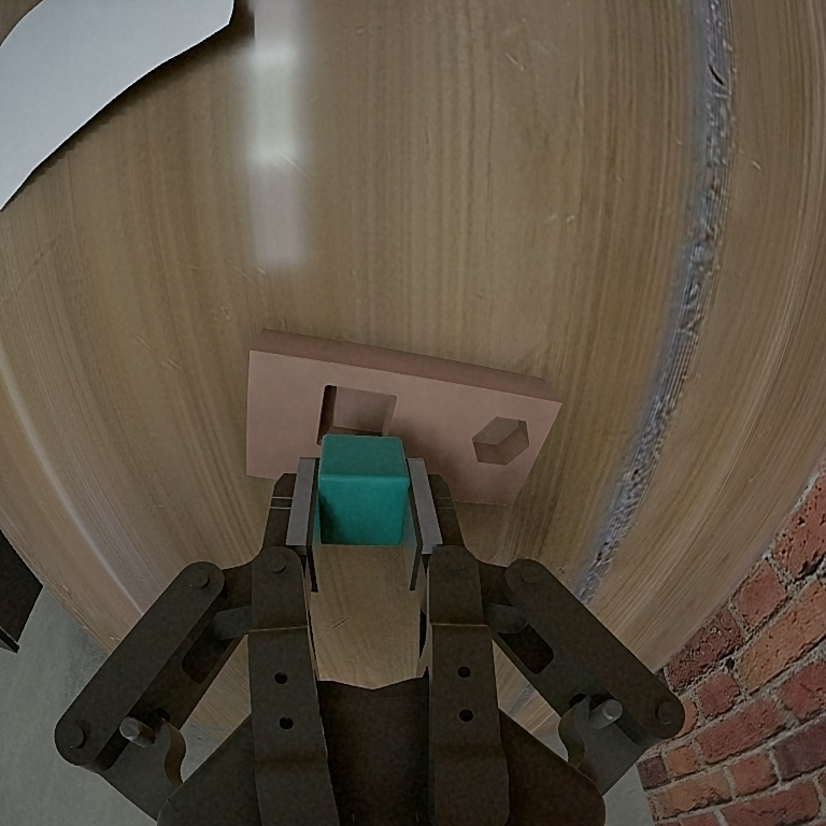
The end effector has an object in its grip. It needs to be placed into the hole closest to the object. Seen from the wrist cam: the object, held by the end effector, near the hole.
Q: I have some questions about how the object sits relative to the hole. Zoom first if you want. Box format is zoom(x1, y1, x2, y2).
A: zoom(240, 340, 490, 590)
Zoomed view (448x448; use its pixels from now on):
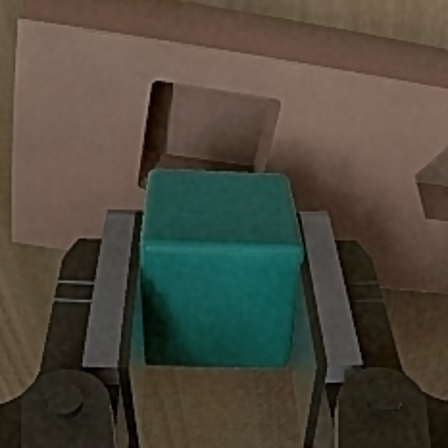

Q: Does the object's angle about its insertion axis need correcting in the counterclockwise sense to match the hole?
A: No.

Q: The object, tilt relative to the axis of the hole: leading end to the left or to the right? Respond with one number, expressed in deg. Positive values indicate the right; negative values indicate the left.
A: -1

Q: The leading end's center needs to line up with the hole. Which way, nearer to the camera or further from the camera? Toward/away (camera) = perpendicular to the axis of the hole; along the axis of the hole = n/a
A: Nearer

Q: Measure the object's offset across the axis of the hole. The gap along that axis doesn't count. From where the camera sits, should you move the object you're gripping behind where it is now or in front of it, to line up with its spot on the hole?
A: In front

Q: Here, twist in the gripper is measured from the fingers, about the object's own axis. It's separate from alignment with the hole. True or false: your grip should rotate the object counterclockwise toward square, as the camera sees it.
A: True

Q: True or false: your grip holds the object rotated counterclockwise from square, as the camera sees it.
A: False

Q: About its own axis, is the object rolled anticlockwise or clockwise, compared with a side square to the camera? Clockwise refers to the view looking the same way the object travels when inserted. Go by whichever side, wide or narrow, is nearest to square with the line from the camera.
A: Clockwise

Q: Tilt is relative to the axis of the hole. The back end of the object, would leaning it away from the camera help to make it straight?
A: Yes

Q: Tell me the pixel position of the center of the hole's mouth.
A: (206, 145)

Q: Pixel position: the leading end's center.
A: (215, 229)

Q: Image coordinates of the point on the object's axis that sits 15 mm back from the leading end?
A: (217, 275)

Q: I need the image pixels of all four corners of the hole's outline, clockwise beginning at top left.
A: (152, 79), (282, 99), (256, 204), (136, 188)

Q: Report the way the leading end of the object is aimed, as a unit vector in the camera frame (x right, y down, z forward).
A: [-0.13, -0.43, 0.89]

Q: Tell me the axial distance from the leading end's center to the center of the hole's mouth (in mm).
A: 23 mm

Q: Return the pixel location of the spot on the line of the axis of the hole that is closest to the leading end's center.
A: (205, 211)

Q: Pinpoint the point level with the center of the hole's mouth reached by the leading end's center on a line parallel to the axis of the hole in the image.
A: (215, 163)
